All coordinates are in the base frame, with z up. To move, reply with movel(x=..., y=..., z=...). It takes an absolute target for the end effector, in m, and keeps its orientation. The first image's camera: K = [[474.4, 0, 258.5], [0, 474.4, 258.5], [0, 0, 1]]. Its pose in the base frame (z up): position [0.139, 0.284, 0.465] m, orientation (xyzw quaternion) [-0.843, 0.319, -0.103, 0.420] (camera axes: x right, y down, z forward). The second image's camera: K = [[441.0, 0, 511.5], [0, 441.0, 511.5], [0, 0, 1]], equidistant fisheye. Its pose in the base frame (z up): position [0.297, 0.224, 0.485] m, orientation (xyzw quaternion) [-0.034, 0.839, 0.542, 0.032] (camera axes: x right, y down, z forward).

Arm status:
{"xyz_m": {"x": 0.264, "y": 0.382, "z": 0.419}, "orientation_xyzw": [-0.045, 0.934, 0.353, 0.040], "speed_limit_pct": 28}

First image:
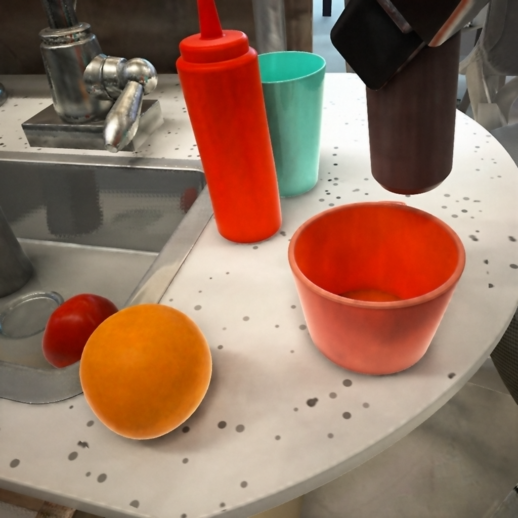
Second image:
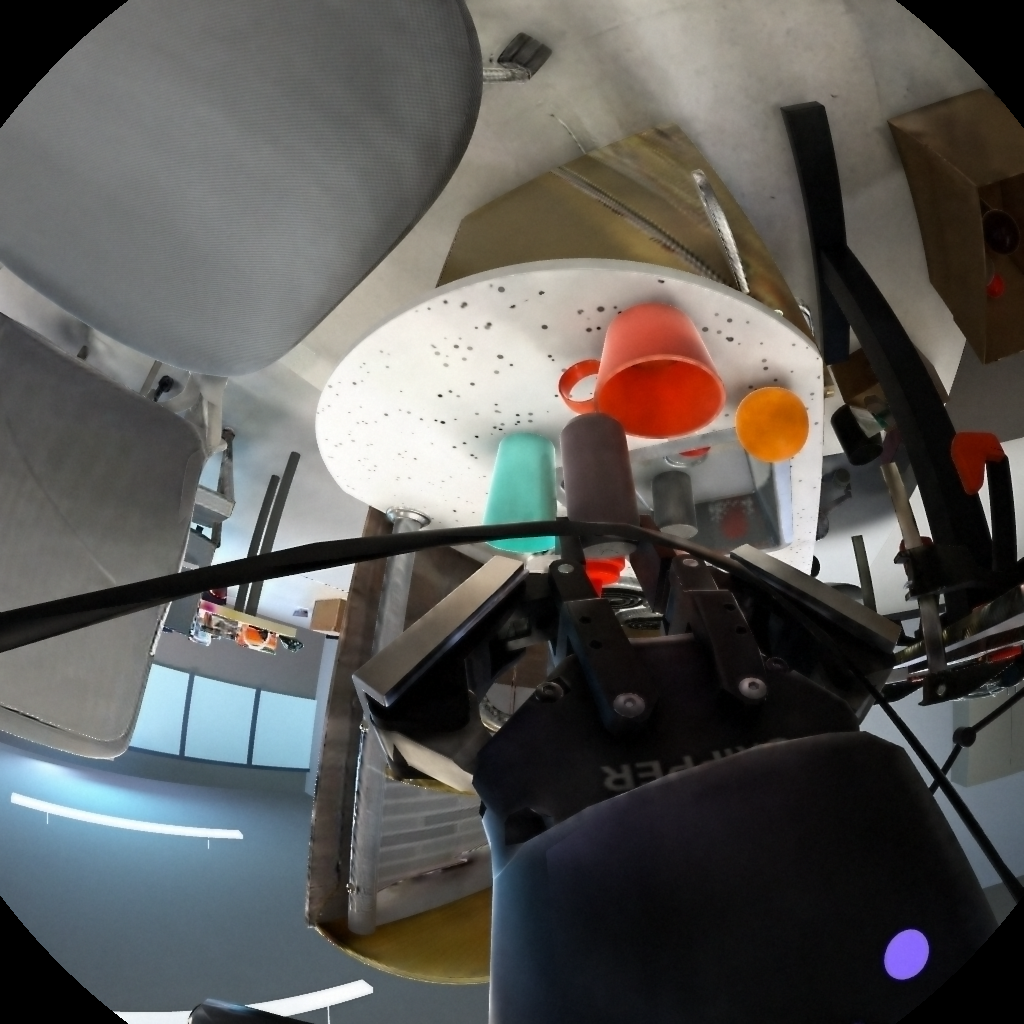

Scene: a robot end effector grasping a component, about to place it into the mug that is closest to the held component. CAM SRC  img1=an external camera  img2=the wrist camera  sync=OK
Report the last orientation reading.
[-0.045, 0.934, 0.353, 0.040]

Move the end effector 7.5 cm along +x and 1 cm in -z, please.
movel(x=0.339, y=0.382, z=0.409)
